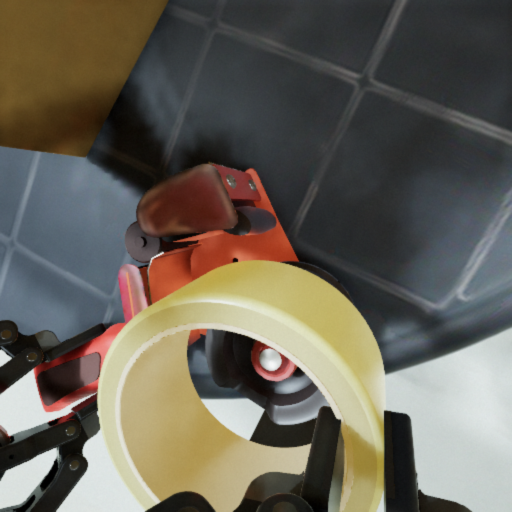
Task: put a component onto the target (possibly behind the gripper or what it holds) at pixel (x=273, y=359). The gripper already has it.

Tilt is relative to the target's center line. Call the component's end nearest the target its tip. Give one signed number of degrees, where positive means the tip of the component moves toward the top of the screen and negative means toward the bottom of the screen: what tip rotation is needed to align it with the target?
-5
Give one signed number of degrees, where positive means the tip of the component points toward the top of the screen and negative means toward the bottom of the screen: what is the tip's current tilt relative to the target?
5
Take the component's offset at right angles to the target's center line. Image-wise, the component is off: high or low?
High
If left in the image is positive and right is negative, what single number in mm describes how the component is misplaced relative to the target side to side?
-1 mm
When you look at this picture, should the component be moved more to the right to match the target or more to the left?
left
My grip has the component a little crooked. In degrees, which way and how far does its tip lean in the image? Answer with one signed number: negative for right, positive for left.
-2°
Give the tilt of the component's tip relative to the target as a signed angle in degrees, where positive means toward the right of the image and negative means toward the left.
+2°
